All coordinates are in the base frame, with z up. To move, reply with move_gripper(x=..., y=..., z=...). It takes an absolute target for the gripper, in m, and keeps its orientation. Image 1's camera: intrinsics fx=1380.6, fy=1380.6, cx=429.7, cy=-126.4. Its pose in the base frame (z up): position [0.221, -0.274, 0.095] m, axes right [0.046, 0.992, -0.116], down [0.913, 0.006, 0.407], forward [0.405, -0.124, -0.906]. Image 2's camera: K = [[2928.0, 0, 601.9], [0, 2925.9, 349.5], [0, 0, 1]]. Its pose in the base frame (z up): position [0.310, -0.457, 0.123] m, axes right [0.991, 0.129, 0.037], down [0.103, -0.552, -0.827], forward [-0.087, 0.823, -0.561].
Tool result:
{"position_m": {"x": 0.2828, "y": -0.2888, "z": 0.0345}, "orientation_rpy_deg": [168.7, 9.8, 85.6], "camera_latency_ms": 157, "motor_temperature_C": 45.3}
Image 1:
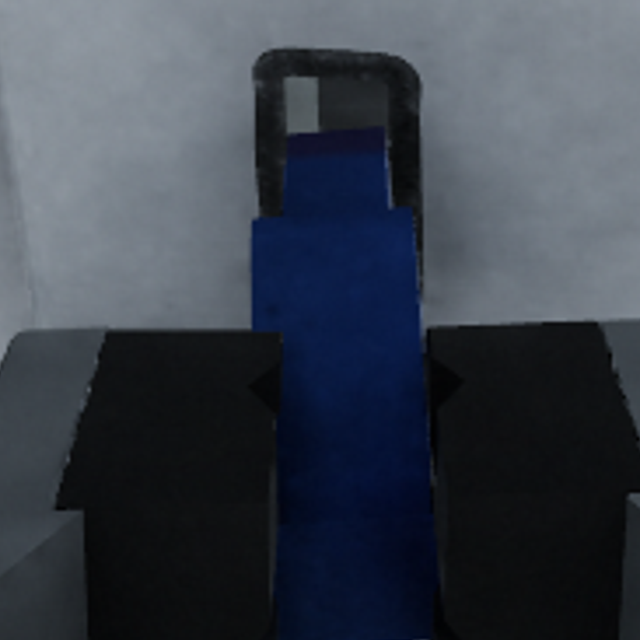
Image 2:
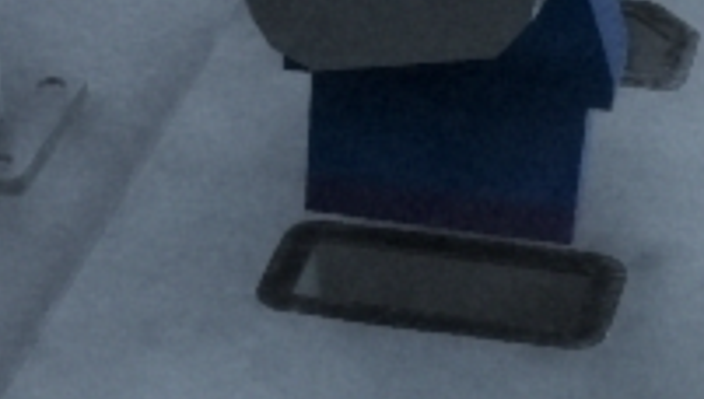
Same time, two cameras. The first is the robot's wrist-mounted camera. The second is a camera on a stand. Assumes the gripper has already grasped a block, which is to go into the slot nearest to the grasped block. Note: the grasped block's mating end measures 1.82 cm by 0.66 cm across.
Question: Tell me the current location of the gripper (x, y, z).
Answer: {"x": 0.2828, "y": -0.2888, "z": 0.0345}
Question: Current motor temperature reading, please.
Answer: 45.3 C
